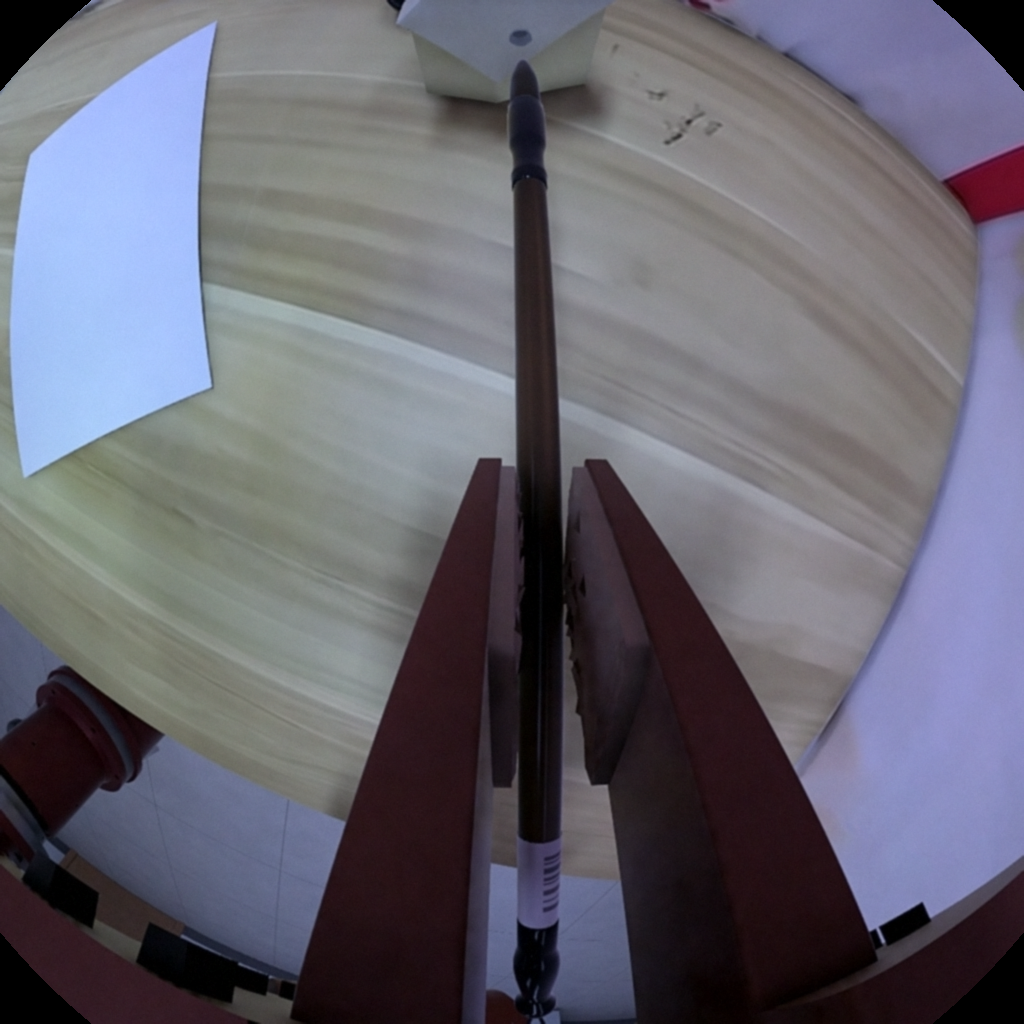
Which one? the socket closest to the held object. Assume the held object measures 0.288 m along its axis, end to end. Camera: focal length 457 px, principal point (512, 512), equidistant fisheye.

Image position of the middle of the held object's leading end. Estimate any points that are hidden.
(522, 59)
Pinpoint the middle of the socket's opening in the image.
(520, 37)
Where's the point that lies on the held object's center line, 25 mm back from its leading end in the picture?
(524, 91)
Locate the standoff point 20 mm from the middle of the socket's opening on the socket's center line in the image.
(523, 57)
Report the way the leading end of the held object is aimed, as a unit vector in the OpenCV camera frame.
[-0.01, -0.99, 0.14]
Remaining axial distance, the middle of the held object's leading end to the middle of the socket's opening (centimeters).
2.81 cm
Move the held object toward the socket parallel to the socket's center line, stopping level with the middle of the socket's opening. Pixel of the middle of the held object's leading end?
(517, 31)
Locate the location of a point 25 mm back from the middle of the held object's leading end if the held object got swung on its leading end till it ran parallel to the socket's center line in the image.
(528, 92)
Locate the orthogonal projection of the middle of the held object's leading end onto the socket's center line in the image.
(525, 66)
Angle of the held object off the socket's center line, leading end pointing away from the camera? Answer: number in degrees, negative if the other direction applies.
1
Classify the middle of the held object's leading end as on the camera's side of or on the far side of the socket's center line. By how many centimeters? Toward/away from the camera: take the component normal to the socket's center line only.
0.31 cm to the camera's side
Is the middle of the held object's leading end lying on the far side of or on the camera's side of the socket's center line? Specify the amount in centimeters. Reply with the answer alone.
0.31 cm to the camera's side
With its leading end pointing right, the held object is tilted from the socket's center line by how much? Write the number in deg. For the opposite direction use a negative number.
2
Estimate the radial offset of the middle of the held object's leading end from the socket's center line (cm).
0.31
